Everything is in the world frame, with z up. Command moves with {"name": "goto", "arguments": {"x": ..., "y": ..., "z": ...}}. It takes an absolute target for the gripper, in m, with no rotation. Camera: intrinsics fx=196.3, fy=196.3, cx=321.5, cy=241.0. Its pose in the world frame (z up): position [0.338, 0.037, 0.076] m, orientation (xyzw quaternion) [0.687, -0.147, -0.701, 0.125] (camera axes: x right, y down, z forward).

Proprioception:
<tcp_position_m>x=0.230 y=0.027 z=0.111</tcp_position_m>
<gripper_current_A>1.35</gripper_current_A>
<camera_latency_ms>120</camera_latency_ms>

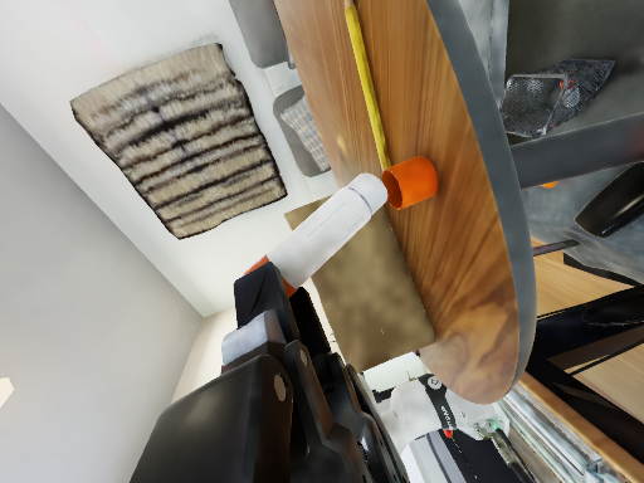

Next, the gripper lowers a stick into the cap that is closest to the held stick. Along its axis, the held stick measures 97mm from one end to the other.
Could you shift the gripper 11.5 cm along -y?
{"name": "goto", "arguments": {"x": 0.230, "y": -0.088, "z": 0.111}}
